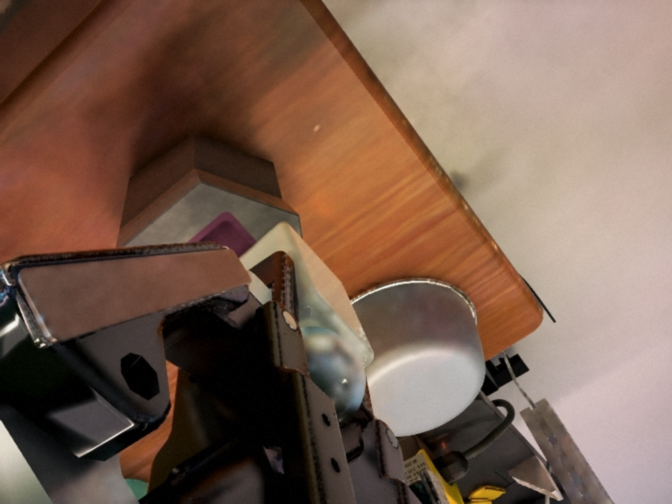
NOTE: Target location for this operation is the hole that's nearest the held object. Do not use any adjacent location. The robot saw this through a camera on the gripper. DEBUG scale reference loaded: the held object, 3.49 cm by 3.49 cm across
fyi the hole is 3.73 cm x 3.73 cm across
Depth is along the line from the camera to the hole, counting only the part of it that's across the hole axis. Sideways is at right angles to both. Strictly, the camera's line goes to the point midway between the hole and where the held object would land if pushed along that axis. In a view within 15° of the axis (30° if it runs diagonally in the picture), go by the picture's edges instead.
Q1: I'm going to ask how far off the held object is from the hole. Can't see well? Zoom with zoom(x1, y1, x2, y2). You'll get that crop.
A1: zoom(90, 130, 410, 450)
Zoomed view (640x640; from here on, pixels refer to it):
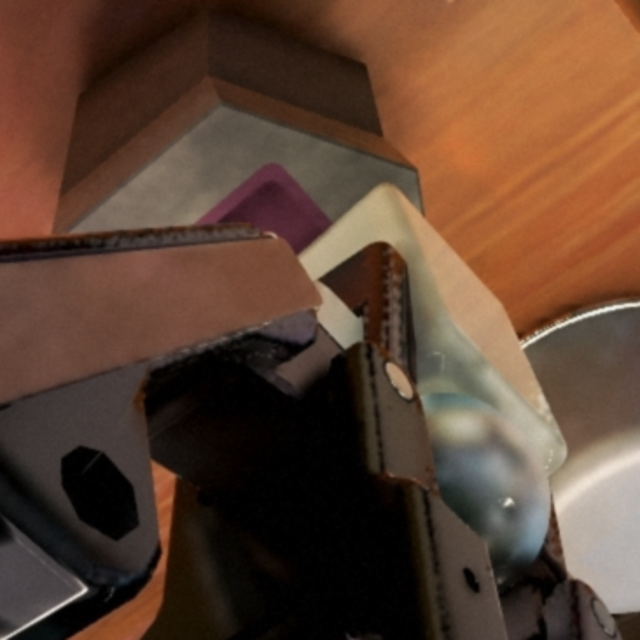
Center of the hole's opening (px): (262, 302)
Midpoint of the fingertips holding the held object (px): (408, 370)
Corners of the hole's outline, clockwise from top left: (123, 300), (272, 175), (389, 305), (252, 422)
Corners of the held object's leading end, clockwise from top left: (237, 305), (386, 175), (507, 308), (367, 429)
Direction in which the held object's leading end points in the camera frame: [-0.23, -0.30, 0.93]
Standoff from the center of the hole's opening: 26.0 mm
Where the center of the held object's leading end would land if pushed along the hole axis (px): (349, 262)
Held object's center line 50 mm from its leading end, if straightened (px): (453, 432)
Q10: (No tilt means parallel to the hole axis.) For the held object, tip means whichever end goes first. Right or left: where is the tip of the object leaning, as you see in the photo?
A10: right
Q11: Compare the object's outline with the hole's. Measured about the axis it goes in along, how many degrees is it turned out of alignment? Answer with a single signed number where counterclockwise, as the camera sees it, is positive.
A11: +2 degrees
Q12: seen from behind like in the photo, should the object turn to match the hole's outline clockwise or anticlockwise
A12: clockwise
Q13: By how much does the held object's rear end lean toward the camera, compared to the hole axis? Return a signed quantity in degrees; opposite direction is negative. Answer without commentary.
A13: +2
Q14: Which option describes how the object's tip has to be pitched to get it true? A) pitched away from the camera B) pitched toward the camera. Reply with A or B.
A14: B
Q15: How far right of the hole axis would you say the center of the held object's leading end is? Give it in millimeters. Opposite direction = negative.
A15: +19.2
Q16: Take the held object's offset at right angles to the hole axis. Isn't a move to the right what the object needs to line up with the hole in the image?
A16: No
